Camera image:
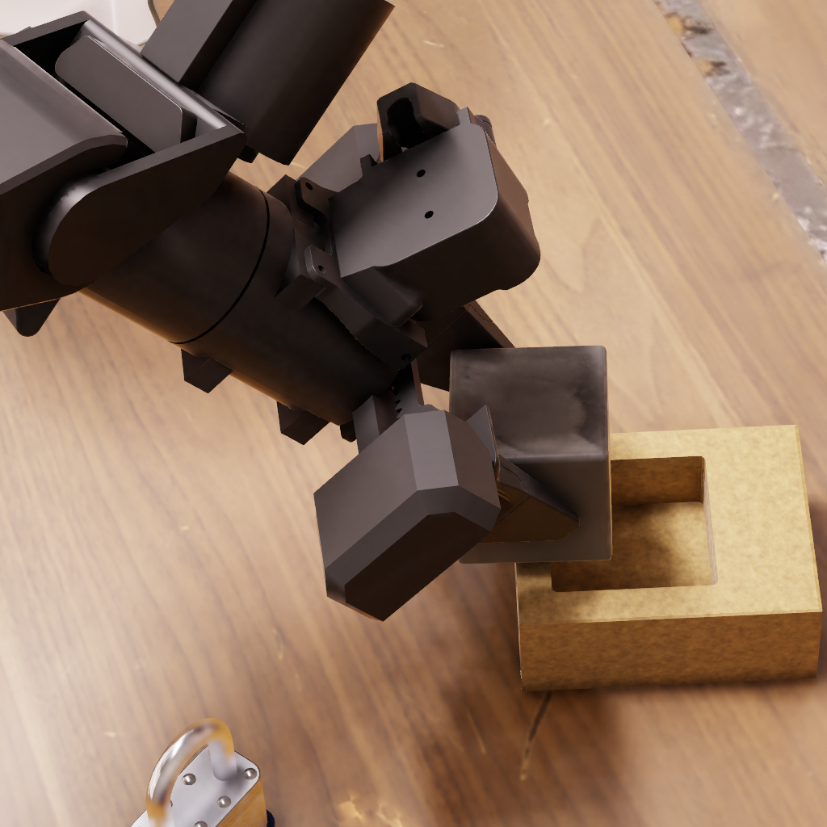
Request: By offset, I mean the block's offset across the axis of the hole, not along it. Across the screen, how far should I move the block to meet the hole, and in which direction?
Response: 33.3 mm to the right
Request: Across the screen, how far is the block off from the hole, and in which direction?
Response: 33.3 mm to the left
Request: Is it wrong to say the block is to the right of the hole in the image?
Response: Yes
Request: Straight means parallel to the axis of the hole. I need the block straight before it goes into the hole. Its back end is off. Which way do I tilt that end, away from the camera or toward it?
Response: Toward the camera.
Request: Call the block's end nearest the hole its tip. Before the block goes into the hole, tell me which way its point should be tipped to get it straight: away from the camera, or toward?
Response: Away
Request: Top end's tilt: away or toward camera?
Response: away
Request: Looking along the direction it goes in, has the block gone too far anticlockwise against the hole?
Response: No
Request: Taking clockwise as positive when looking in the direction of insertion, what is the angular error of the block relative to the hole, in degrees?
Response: 3°
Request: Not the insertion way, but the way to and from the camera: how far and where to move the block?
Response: 3.0 mm closer to the camera
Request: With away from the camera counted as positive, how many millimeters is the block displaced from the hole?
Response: 3.0 mm
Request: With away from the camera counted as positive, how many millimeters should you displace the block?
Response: -3.0 mm
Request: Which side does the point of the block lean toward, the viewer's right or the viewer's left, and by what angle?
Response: The viewer's right, 2°
